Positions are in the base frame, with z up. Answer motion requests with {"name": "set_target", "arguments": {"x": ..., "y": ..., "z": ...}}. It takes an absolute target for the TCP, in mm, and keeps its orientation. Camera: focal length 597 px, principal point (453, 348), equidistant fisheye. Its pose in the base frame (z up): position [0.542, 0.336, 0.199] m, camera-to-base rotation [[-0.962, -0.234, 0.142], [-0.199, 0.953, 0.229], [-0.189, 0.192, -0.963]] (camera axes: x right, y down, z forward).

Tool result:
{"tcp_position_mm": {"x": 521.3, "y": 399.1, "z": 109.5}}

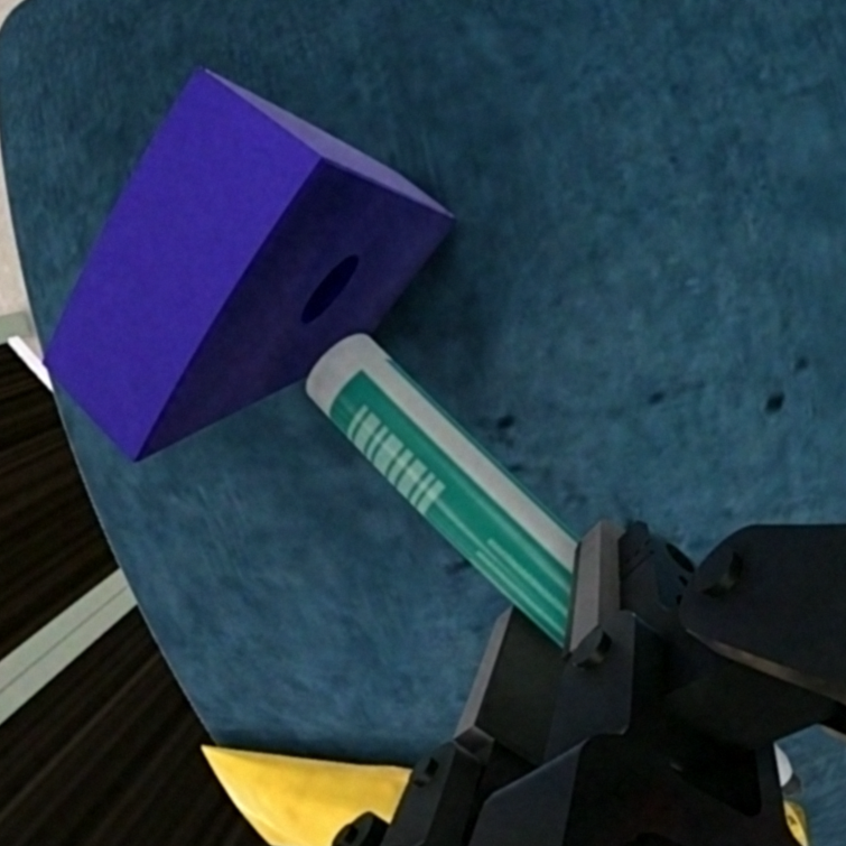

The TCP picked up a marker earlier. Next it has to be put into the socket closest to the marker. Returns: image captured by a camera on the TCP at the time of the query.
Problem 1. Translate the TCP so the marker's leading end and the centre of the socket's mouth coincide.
{"name": "set_target", "arguments": {"x": 527.8, "y": 385.5, "z": 103.4}}
